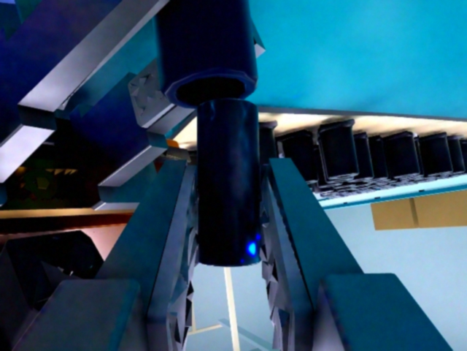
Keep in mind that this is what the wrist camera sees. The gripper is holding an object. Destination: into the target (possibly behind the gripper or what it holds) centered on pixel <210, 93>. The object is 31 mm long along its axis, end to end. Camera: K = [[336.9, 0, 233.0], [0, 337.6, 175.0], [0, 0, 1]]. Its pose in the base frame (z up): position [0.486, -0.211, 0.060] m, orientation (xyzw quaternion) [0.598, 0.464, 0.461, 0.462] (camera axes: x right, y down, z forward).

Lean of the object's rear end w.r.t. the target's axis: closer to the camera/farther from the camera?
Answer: farther

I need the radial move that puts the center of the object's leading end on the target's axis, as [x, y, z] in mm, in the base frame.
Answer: [-3.6, -2.5, 0.0]

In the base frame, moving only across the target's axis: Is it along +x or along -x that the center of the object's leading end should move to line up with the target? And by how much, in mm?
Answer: 3.6 mm -x

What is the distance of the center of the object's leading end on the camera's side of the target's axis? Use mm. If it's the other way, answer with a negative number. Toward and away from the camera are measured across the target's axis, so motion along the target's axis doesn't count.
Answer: -3.2

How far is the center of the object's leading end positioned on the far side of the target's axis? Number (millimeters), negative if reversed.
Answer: 3.2

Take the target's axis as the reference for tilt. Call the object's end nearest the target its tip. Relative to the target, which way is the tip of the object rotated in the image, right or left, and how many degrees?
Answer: Right, 6.1 degrees

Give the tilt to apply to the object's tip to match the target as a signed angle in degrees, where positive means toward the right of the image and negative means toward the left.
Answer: -6.1°

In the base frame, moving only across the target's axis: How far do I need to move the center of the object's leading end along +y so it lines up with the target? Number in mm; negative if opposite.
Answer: -2.5

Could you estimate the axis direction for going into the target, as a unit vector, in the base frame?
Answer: [0.00, 0.00, -1.00]

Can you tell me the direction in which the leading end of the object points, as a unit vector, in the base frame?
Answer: [-0.03, 0.11, -0.99]
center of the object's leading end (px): (227, 107)
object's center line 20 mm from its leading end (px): (229, 205)
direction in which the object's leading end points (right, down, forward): [-0.02, -0.99, 0.11]
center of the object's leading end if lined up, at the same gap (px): (212, 103)
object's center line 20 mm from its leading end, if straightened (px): (239, 204)
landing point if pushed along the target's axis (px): (226, 97)
